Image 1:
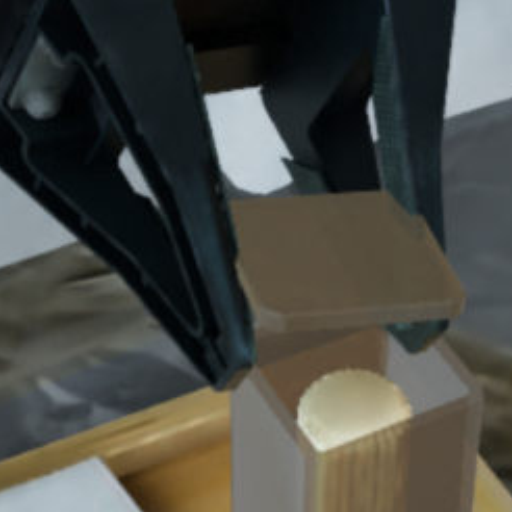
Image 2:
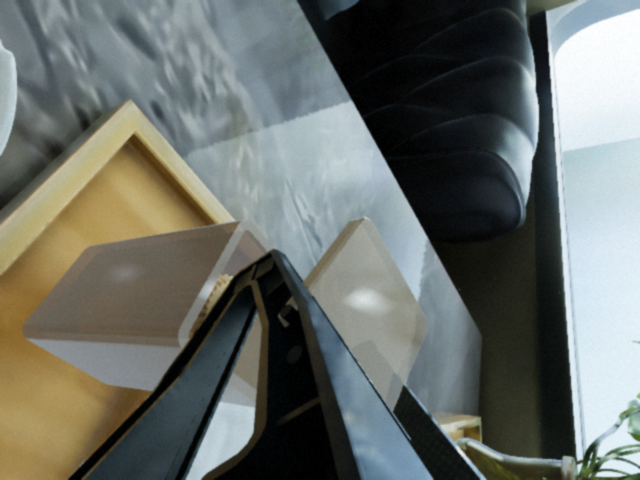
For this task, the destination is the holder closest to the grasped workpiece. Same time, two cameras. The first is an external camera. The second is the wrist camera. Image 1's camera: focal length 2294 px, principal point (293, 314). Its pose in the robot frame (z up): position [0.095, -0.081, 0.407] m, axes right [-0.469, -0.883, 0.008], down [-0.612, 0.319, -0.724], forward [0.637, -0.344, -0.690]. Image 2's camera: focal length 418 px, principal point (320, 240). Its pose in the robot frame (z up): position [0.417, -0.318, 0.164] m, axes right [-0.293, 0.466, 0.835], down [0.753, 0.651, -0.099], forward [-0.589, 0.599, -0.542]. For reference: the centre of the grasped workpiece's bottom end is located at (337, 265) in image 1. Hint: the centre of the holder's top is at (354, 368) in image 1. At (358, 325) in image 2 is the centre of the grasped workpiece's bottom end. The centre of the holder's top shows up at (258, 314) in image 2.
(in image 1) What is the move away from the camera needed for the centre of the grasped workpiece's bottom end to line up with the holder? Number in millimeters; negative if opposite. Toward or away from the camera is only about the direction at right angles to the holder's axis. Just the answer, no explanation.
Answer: 1.9
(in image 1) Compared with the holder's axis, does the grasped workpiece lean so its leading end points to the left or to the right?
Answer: Left
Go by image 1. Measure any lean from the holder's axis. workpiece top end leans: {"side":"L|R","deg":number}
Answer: {"side":"R","deg":5}
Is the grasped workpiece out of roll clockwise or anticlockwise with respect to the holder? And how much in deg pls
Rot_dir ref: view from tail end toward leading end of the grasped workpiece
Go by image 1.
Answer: Clockwise, 13°
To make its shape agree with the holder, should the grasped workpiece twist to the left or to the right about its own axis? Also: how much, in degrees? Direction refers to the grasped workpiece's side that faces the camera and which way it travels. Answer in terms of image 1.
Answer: Right, 13°
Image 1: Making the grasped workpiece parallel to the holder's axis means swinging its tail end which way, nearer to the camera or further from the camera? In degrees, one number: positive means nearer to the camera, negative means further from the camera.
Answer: 9
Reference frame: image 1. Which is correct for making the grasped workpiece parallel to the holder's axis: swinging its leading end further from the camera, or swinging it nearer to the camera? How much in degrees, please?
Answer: Further, 9°
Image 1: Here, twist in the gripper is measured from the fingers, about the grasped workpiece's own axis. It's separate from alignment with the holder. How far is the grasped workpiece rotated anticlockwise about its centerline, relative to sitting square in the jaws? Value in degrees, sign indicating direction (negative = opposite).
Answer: -12
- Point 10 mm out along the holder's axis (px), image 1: (356, 332)
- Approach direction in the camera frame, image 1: [-0.01, 0.72, 0.69]
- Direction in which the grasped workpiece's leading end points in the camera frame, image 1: [-0.10, 0.81, 0.57]
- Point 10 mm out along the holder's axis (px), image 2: (287, 314)
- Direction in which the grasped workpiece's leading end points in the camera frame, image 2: [-0.73, 0.13, 0.67]
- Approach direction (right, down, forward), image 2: [-0.83, 0.10, 0.54]
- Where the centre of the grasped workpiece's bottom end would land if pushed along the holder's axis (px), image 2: (266, 324)
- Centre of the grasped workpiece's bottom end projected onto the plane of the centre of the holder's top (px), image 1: (334, 374)
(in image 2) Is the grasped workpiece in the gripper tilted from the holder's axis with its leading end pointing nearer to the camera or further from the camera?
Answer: Further
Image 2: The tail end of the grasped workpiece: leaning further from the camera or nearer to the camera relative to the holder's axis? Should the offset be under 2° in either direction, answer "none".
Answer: Nearer
